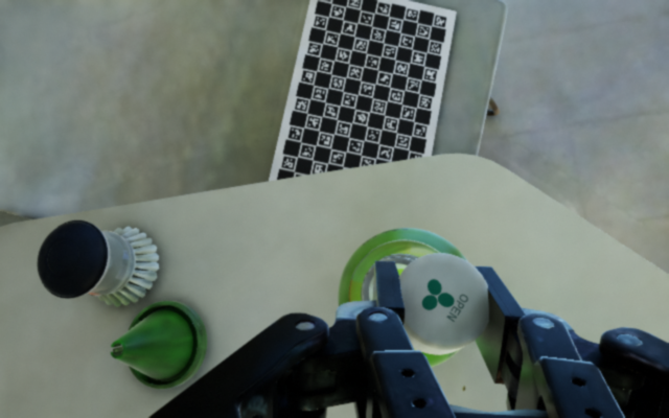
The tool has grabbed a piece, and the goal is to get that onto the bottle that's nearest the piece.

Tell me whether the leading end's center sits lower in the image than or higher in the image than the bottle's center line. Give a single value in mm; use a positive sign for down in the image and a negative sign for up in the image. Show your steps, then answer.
Leading end at (433, 309), bottle at (397, 292)
Gap along the axis ≈ 7.1 mm
Pushed straight on, it lands at (433, 309)
Its miss has a component of 17.1 px down in the image
Scale that way ≈ 2.87 px/mm
Offset = 17.1 / 2.87 = 6.0 mm
Answer: 6.0
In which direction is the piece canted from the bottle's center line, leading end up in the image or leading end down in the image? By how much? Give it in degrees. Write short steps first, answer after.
Leading end at (433, 309)
10 mm back along its center line: (439, 303)
If it were straight, that would be at (433, 308)
The difference has a component of 5.5 px up in the image
At about 3.21 px/mm, that's 5.5 / 3.21 = 1.7 mm
Its rear end leans asin(1.7 / 10) = 10° that way, so its leading end points down in the image
Answer: 10° down
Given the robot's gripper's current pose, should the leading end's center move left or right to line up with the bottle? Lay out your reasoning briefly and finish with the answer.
Leading end at (433, 309), bottle at (397, 292)
Gap along the axis ≈ 7.1 mm
Pushed straight on, it lands at (433, 309)
Its miss has a component of 36.2 px right
Scale that way ≈ 2.85 px/mm
Offset = 36.2 / 2.85 = 12.7 mm
Answer: Left
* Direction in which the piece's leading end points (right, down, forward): [0.02, 0.37, 0.93]
